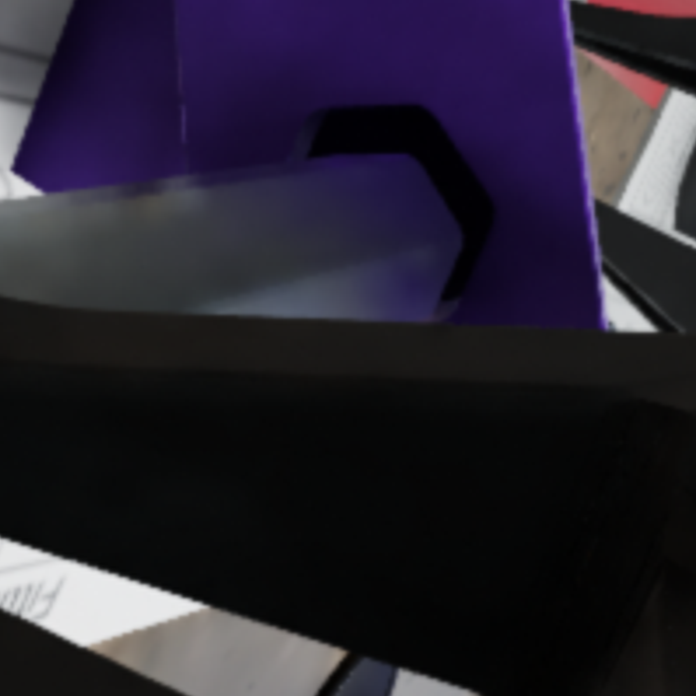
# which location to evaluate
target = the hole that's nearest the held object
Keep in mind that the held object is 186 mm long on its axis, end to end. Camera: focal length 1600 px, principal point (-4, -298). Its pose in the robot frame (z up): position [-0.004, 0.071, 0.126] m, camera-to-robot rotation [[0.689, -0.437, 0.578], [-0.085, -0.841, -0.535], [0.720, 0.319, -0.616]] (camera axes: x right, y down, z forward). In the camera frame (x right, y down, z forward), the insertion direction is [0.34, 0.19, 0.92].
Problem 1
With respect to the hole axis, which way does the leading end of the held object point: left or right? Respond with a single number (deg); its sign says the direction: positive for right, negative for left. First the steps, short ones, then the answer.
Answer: Leading end at (381, 234)
50 mm back along its center line: (118, 295)
If it were straight, that would be at (302, 307)
The difference has a component of 190.2 px left
At about 12.55 px/mm, that's 190.2 / 12.55 = 15.2 mm
Its tail end leans asin(15.2 / 50) = 18° that way, so its leading end points right
Final answer: 18
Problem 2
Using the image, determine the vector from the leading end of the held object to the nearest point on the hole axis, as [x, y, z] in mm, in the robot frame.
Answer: [0.7, 1.3, -1.4]
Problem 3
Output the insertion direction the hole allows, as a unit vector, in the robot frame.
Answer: [0.68, -0.68, -0.26]
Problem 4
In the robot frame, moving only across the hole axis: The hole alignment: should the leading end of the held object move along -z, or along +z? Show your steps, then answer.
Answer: Move right ≈ -0.6 mm, along [0.48, 0.16, 0.86]
Move toward the bottom of the picture ≈ -1.9 mm, along [-0.55, -0.71, 0.44]
z: -0.6 × 0.86 + -1.9 × 0.44 = -1.4 mm
Final answer: -z
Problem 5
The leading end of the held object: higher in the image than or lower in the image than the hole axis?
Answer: Lower
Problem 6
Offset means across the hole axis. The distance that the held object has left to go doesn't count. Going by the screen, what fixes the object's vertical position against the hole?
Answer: Bring it higher
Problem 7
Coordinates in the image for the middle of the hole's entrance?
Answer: (378, 212)
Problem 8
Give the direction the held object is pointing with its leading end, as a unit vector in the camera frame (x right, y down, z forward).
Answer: [0.61, 0.16, 0.78]
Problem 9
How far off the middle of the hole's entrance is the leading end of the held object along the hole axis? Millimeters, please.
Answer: Can't tell exactly when looking along the axis: roughly 0 to 13 mm. A side view would settle it.
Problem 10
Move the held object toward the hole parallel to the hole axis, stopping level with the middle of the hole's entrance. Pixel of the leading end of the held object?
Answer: (385, 231)
